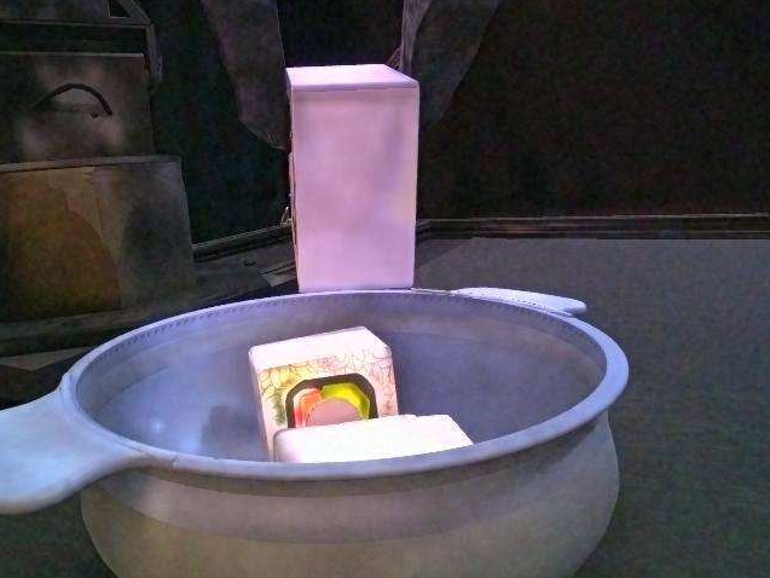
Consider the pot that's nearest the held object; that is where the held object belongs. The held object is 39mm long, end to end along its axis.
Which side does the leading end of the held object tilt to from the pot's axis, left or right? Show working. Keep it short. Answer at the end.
Leading end at (345, 257)
30 mm back along its center line: (344, 119)
If it were straight, that would be at (335, 117)
The difference has a component of 7.7 px right
At about 4.86 px/mm, that's 7.7 / 4.86 = 1.6 mm
Its upper end leans asin(1.6 / 30) = 3° that way, so its leading end points left
Answer: left
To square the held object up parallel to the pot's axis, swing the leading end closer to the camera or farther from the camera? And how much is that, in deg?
closer, 13 degrees
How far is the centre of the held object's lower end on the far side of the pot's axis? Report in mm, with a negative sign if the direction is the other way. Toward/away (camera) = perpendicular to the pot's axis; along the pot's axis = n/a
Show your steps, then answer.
Leading end at (345, 257), pot at (335, 346)
Gap along the axis ≈ 21.5 mm
Pushed straight in, it lands at (352, 352)
Its miss has a component of 7.3 px closer to the camera
Scale that way ≈ 1.33 px/mm
Offset = 7.3 / 1.33 = 5.5 mm
Answer: -5.5
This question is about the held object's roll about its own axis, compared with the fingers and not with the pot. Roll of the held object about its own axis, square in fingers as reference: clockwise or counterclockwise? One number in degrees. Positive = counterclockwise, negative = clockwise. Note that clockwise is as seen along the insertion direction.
-1
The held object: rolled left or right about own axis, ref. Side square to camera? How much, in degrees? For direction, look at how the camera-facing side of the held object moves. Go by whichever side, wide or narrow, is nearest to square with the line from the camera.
right, 7 degrees
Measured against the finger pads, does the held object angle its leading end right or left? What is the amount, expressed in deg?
right, 2 degrees
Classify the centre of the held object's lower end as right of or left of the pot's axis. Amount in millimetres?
right, 3.7 mm
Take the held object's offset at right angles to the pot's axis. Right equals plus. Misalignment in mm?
3.7 mm
